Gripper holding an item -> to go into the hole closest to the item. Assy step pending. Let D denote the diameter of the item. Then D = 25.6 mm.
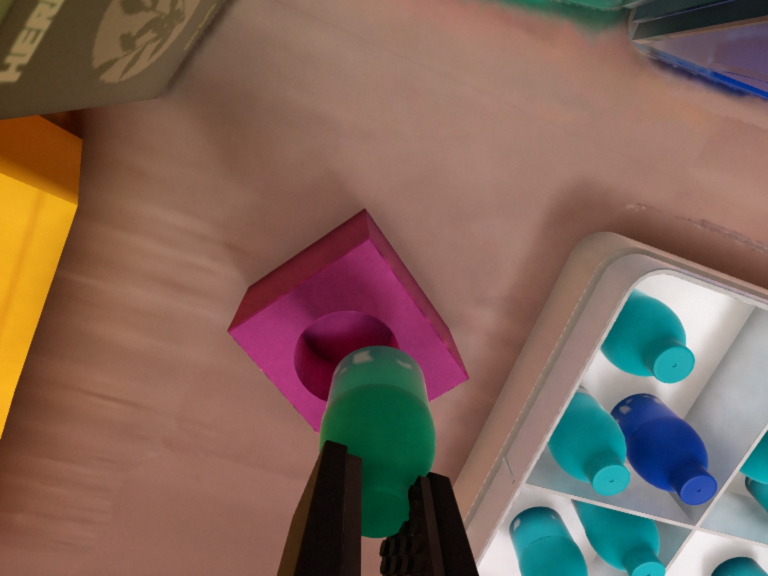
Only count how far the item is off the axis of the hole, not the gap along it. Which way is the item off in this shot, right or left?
It's off to the right.

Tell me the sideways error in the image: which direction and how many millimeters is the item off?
Right, 8.1 mm

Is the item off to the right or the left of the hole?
It's off to the right.

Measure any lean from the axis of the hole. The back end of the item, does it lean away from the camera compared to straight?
Yes

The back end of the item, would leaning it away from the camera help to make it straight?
No

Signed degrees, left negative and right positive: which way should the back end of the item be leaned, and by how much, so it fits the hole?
+4°

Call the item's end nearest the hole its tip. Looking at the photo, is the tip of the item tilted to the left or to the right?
To the right.

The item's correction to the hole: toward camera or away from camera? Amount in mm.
Away from camera, 4.6 mm.

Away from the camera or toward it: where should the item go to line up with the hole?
Away from it
